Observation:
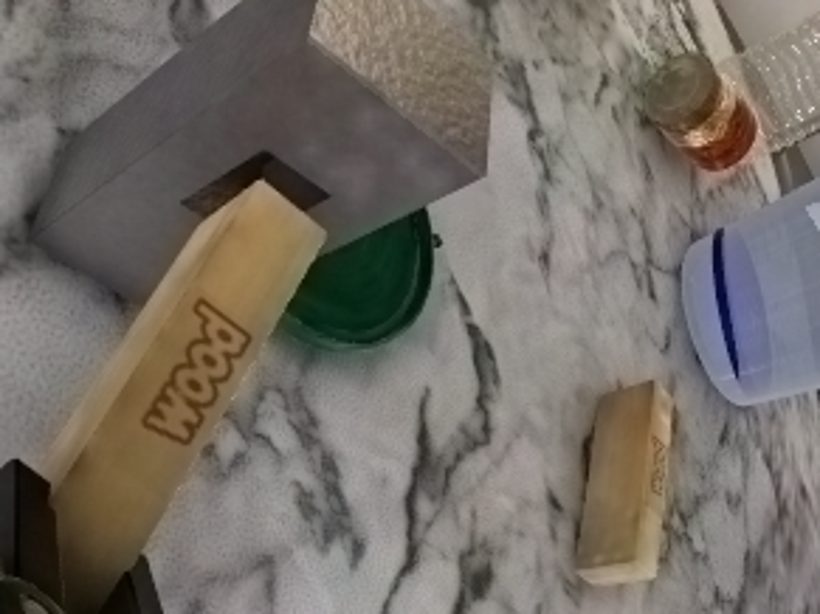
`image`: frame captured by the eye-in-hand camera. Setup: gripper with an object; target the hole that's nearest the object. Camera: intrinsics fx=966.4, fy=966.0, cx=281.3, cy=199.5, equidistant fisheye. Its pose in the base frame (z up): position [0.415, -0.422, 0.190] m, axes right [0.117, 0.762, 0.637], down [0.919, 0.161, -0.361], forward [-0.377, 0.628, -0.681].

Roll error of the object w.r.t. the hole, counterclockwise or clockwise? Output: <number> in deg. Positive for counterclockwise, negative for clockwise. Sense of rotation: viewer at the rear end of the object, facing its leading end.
9
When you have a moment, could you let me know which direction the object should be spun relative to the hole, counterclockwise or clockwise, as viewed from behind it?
Clockwise
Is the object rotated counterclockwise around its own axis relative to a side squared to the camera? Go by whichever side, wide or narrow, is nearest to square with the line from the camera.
no
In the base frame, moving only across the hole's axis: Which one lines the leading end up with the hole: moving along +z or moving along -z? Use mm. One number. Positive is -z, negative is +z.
14.2
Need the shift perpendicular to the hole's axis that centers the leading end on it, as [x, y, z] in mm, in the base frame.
[2.1, 5.0, -14.2]
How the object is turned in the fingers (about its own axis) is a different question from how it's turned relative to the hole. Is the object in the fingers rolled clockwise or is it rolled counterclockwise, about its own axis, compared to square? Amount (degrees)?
10° counterclockwise
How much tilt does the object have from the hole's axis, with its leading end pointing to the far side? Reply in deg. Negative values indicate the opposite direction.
-3
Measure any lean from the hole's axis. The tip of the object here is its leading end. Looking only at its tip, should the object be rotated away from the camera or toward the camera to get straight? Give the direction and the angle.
Away from the camera, 3°
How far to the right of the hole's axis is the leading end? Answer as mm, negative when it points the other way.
2.7
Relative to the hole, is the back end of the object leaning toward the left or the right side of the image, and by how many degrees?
Toward the left side, 16 degrees
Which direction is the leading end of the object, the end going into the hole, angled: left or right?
right
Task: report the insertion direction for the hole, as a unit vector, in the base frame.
[-0.92, 0.38, 0.00]
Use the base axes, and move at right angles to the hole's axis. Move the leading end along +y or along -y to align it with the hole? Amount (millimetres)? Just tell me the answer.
5.0 mm +y
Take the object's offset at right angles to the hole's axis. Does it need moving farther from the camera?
Yes.
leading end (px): (261, 227)
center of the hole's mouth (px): (253, 199)
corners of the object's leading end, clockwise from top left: (199, 222), (261, 176), (330, 232), (261, 271)
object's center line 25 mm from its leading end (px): (190, 341)
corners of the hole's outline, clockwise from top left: (178, 202), (264, 149), (332, 196), (243, 244)
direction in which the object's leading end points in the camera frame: [0.45, -0.72, 0.53]
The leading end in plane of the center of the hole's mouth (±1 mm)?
no
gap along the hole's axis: 16.0 mm
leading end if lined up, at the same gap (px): (235, 267)
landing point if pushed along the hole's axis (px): (278, 157)
